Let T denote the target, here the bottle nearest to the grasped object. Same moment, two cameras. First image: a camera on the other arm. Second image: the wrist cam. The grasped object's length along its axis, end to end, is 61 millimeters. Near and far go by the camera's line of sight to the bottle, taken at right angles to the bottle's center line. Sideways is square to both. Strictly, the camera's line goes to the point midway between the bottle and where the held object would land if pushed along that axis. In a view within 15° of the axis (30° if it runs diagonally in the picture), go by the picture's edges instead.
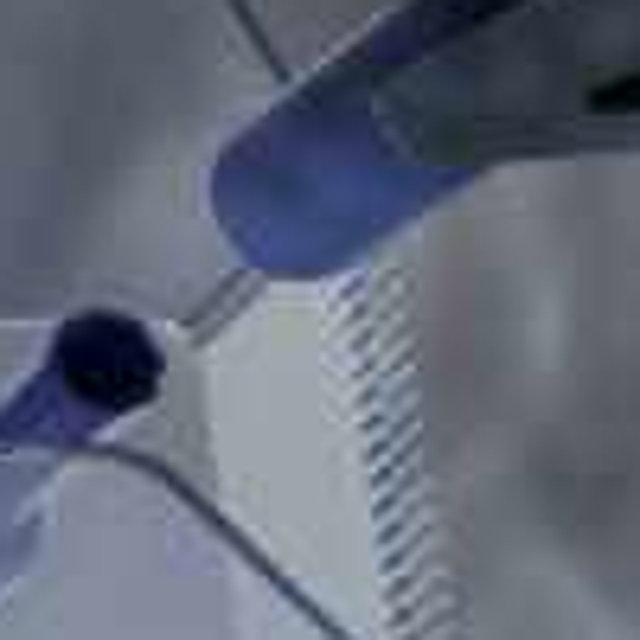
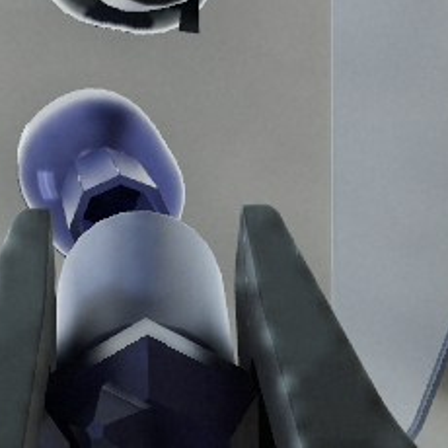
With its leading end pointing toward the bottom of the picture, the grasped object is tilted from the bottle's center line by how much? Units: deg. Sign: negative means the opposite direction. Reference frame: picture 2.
-5
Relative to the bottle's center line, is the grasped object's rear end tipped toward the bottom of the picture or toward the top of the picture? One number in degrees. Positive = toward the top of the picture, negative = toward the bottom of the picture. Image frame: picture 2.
-5
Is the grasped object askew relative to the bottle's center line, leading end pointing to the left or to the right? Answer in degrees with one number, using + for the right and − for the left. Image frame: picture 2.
4
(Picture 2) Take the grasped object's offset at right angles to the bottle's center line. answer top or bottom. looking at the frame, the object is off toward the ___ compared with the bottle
bottom
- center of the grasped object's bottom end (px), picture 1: [293, 196]
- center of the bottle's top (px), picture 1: [106, 362]
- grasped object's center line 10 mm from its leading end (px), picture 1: [362, 145]
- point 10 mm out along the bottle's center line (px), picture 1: [150, 319]
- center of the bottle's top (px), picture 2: [121, 227]
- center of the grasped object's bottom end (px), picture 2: [140, 288]
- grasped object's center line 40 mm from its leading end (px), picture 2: [147, 415]
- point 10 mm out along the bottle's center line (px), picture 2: [126, 238]
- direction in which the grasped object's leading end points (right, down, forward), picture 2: [-0.03, -0.17, 0.99]
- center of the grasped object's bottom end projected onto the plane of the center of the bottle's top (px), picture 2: [121, 238]
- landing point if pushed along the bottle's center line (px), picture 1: [119, 362]
